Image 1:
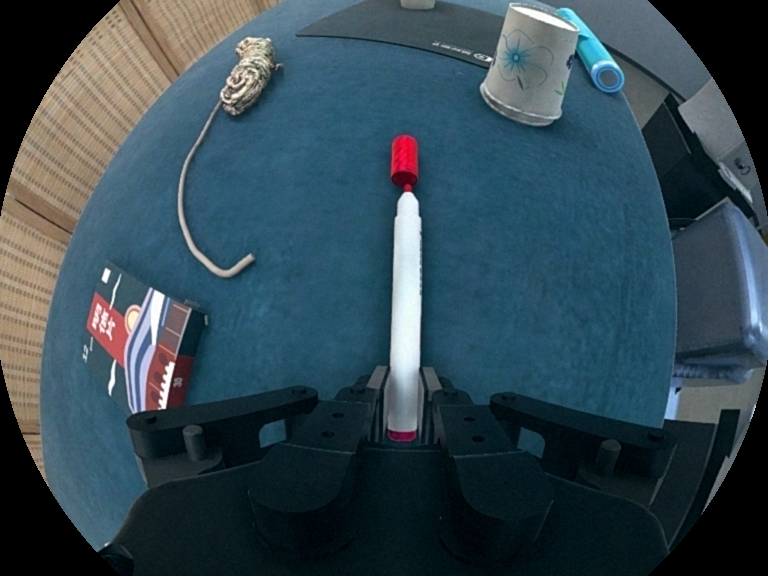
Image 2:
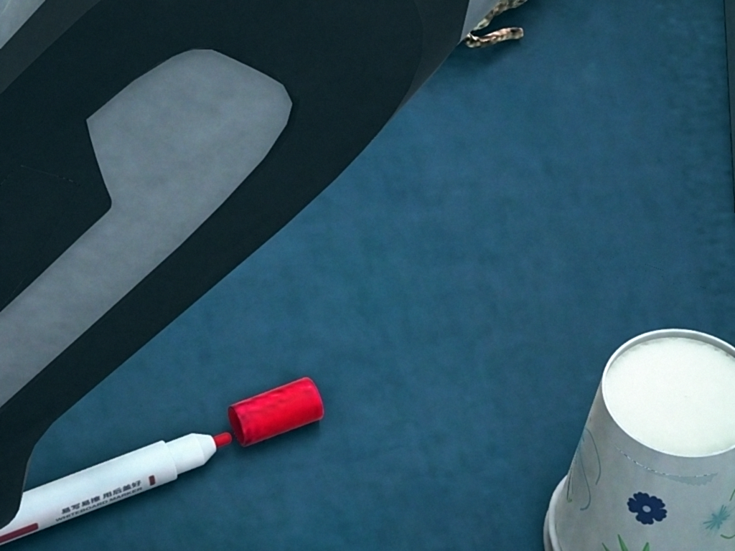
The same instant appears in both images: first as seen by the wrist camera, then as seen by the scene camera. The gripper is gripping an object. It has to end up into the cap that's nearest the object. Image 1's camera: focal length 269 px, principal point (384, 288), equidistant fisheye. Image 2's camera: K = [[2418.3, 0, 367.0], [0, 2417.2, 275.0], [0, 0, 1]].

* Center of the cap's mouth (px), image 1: (404, 179)
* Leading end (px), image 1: (407, 185)
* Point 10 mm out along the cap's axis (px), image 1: (404, 193)
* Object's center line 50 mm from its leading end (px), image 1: (407, 263)
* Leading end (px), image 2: (230, 436)
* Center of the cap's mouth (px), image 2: (236, 426)
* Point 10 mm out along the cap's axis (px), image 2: (210, 436)
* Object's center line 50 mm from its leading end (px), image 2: (101, 485)
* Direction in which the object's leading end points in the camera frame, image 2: [0.89, -0.32, 0.32]
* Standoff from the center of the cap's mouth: 3 mm
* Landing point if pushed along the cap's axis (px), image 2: (238, 433)
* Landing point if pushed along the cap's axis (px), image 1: (408, 181)
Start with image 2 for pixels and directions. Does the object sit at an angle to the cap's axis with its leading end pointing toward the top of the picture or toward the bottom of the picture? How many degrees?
Up, 0.1°
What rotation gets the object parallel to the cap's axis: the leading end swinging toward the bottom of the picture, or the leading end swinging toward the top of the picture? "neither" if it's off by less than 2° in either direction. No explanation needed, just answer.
neither
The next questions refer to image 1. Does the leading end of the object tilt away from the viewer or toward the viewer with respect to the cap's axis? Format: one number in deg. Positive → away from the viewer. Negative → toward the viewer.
0.5
